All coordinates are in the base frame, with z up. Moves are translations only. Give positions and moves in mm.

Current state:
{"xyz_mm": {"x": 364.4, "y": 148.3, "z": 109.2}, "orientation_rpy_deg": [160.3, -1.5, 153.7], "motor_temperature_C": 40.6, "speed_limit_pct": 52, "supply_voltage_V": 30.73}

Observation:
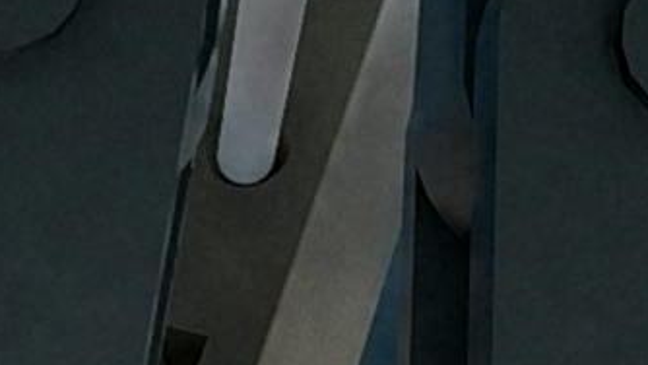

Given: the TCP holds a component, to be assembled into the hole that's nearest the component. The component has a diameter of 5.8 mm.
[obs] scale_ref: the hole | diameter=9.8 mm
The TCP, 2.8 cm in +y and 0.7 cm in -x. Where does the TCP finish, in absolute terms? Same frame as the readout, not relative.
{"x": 357.4, "y": 176.3, "z": 109.2}
